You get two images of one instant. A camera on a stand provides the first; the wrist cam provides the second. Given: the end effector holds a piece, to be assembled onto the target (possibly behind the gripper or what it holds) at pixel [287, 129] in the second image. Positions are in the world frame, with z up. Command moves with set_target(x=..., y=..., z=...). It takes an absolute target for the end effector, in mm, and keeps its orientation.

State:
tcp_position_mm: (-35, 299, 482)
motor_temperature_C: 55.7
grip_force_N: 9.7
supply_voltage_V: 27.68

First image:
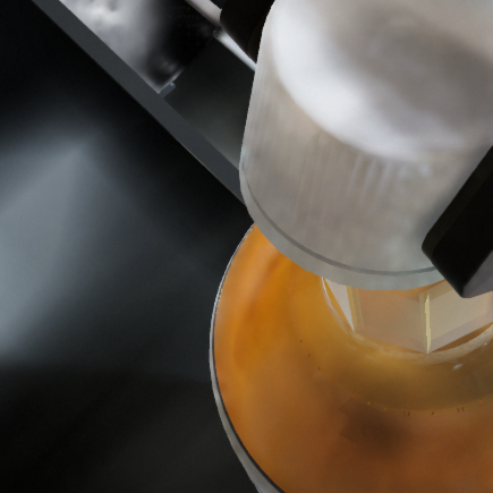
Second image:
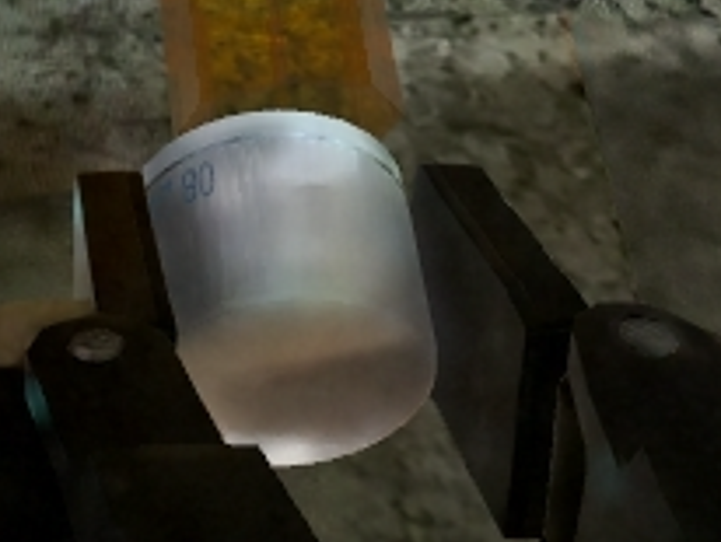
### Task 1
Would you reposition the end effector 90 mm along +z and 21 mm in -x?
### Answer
set_target(x=-56, y=299, z=572)
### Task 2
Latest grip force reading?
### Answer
9.7 N
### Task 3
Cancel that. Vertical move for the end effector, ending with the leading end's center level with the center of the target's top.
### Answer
set_target(x=-35, y=299, z=475)
